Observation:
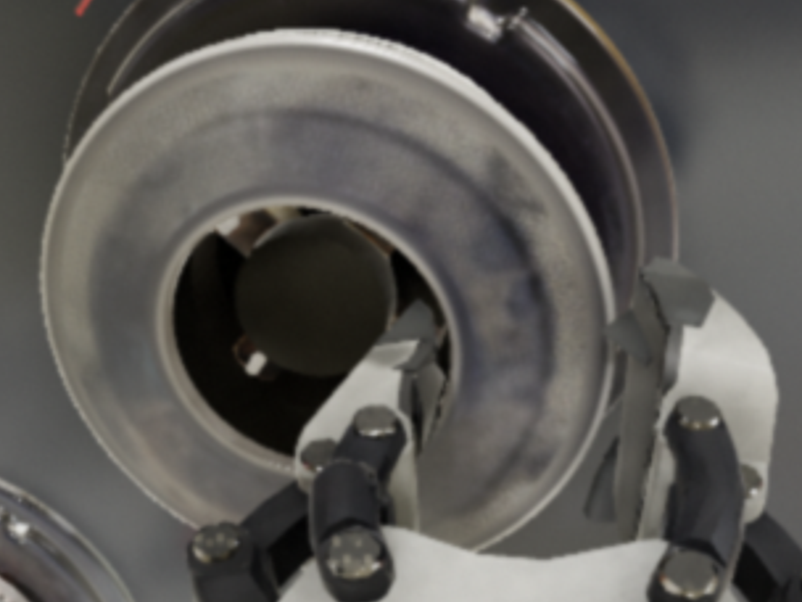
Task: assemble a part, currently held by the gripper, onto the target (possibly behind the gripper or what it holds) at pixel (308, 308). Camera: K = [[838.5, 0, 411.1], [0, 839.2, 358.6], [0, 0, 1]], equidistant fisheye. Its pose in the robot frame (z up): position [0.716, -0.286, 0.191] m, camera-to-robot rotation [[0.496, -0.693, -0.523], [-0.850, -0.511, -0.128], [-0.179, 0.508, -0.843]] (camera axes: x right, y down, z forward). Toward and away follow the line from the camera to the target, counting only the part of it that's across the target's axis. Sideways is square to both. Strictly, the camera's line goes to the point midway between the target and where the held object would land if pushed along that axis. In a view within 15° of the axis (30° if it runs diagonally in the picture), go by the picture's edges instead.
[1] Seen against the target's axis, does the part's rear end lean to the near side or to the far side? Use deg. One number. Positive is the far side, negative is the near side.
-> -3
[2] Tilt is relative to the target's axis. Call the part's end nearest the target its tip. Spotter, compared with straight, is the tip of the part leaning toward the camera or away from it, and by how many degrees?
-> Away from the camera, 3°
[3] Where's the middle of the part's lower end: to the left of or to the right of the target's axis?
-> Right
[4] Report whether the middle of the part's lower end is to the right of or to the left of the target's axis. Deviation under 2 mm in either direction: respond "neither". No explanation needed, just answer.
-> Right
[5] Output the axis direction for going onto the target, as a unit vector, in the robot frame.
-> [0.00, 0.00, -1.00]
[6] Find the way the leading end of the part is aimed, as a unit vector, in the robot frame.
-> [-0.05, -0.01, -1.00]
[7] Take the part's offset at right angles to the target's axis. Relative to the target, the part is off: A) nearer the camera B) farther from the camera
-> A
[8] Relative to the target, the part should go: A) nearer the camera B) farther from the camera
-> B
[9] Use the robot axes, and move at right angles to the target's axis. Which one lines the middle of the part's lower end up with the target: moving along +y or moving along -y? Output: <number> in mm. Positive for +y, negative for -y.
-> 3.7
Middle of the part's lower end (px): (307, 341)
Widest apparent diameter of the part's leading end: 590 px
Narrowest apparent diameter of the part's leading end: 514 px
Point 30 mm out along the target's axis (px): (270, 370)
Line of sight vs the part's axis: 32°
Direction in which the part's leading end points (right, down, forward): [0.16, -0.47, 0.87]
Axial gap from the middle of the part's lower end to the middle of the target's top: 20.5 mm
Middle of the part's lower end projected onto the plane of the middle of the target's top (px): (330, 300)
